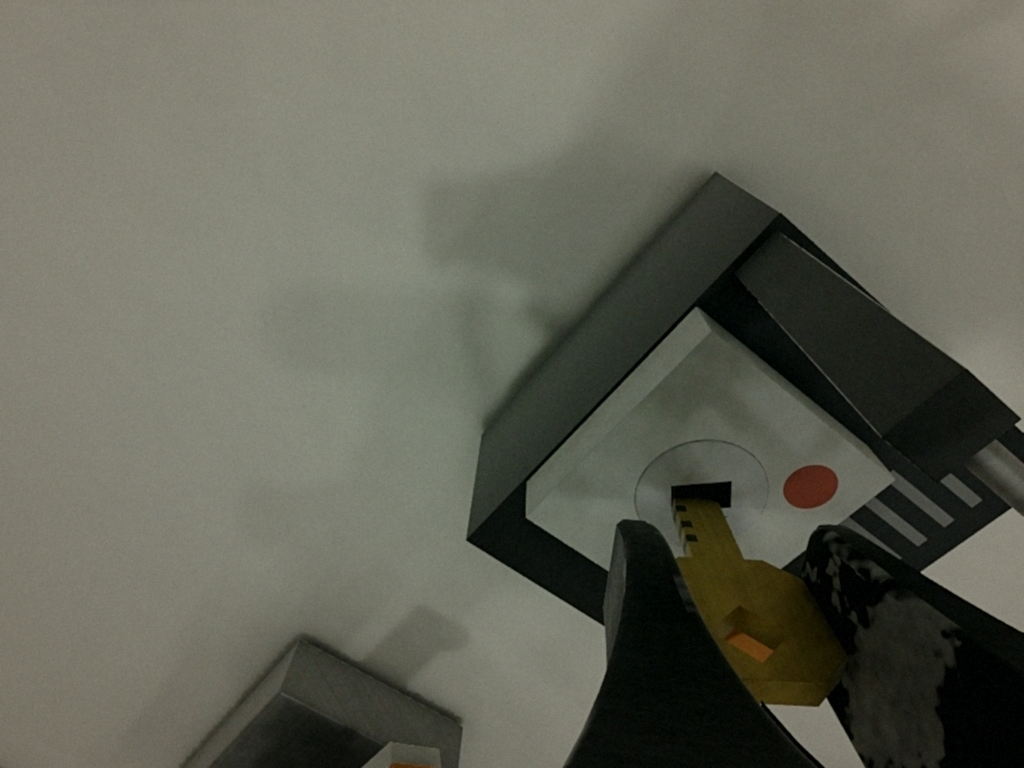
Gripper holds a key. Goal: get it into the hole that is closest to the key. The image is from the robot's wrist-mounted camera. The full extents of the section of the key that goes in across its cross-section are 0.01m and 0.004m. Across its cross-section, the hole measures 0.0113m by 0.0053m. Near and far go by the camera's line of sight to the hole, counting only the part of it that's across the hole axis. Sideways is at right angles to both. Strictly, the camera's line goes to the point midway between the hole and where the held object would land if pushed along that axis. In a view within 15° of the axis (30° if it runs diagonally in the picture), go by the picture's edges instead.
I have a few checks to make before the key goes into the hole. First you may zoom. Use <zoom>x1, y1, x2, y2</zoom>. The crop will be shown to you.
<zoom>580, 460, 790, 670</zoom>
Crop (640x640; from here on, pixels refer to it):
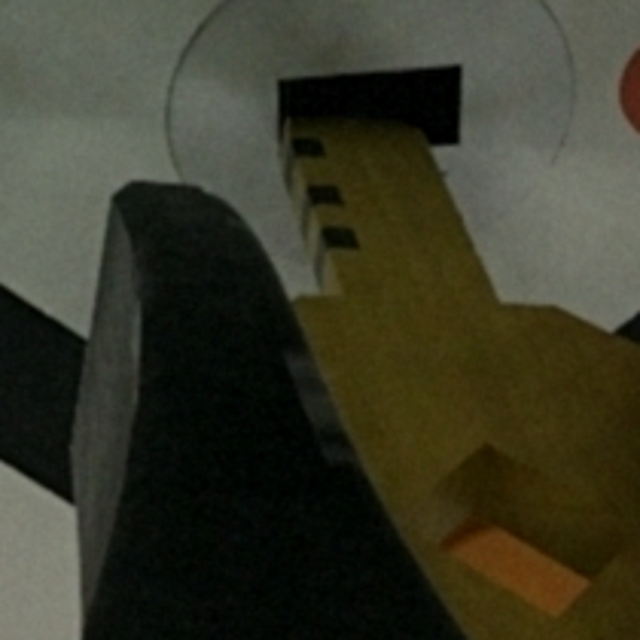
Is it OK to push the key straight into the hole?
No. Swing the key's back end 5° away from the viewer, pivoting on its leading end. Twist it 8° anticlockwise, as seen from its back end. Shift the key 2 mm to the right. Then guide it straight in.
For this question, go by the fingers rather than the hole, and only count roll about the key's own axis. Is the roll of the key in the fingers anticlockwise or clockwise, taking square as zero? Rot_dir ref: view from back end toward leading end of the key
Anticlockwise
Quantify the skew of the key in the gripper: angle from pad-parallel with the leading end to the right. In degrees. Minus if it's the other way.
4
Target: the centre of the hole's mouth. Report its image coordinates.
(369, 112)
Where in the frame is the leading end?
(342, 127)
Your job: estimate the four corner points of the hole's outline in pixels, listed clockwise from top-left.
(286, 85), (453, 71), (451, 138), (287, 151)
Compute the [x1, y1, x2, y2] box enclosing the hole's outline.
[286, 71, 453, 151]
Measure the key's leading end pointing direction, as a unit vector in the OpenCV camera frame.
[0.05, -0.36, 0.93]
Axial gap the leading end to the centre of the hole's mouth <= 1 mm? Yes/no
Yes
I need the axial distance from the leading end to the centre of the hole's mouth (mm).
0
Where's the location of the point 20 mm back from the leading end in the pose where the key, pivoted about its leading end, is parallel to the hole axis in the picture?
(406, 313)
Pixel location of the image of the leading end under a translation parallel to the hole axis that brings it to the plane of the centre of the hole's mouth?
(341, 124)
